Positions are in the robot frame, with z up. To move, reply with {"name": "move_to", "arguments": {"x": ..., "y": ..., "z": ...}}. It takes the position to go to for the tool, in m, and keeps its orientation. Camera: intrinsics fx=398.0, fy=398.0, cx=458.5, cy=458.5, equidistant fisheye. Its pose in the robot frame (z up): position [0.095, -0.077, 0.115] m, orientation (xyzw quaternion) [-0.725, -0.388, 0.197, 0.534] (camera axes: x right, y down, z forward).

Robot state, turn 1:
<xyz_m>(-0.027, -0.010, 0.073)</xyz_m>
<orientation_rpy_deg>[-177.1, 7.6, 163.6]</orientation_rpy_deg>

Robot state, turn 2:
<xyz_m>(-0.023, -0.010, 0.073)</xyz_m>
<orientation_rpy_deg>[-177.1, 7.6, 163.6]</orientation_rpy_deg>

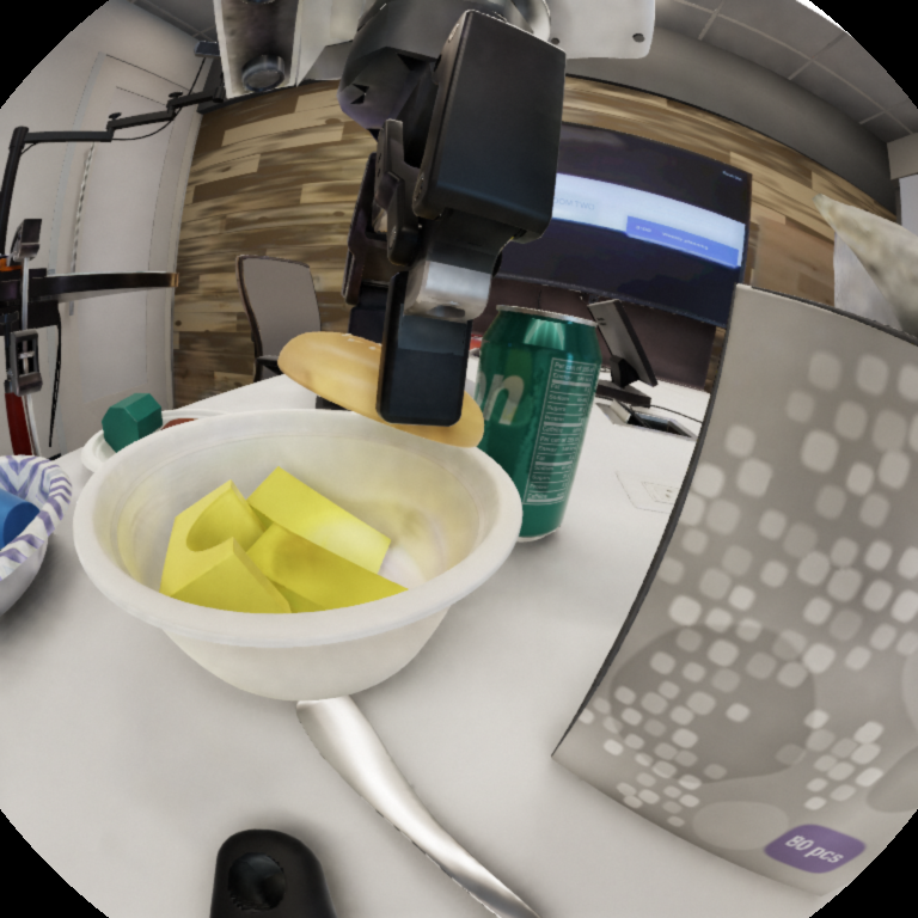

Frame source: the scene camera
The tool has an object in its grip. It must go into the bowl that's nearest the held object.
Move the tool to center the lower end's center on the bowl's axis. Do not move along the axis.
{"name": "move_to", "arguments": {"x": -0.027, "y": -0.039, "z": 0.073}}
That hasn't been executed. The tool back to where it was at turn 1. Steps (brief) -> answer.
Now at (-0.023, -0.010, 0.073)
Move by (-0.004, 0.000, 0.000)
x: -0.023 - 0.004 = -0.027
y: -0.010 + 0.000 = -0.010
z: 0.073 + 0.000 = 0.073
=> {"name": "move_to", "arguments": {"x": -0.027, "y": -0.010, "z": 0.073}}
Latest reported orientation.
[-177.1, 7.6, 163.6]
